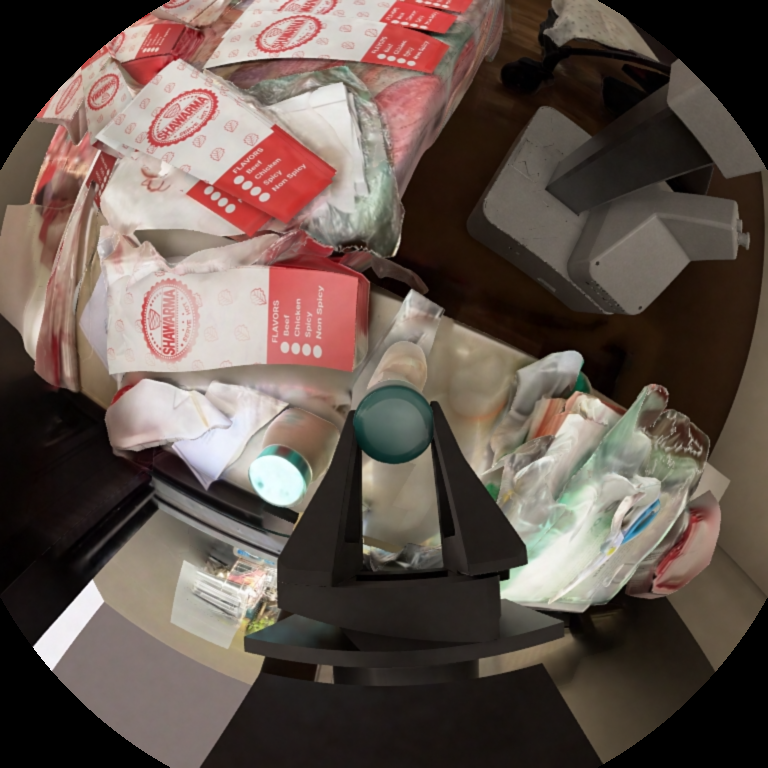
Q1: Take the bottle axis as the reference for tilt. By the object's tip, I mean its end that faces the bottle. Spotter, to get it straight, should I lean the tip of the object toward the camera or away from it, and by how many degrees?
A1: Toward the camera, 6°

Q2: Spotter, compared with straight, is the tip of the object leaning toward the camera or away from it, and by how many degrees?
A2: Away from the camera, 6°

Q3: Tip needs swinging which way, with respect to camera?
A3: Toward the camera.

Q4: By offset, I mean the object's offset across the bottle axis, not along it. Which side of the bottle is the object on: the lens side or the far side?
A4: the lens side

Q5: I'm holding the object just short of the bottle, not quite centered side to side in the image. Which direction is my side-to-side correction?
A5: Leftward.

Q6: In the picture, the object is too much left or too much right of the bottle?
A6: Too much right

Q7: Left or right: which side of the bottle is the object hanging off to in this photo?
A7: right
